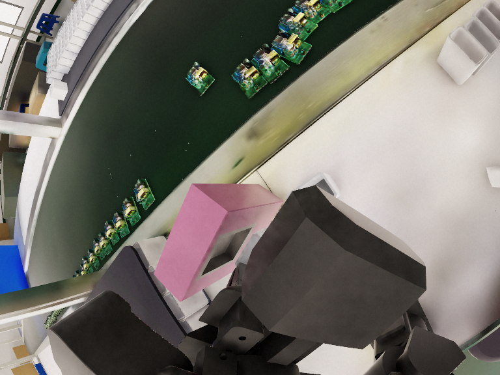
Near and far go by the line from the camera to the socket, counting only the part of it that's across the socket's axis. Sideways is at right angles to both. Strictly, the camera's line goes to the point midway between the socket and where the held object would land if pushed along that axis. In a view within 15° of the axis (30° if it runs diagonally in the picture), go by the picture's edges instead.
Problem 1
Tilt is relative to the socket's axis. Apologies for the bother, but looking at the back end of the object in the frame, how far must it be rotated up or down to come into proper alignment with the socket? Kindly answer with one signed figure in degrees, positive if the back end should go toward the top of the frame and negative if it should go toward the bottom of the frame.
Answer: +5°
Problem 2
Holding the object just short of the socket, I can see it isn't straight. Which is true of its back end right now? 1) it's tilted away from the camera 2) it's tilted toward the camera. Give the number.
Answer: 2
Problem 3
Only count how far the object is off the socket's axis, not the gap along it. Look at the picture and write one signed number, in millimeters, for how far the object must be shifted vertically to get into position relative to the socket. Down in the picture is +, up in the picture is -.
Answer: +22.8 mm
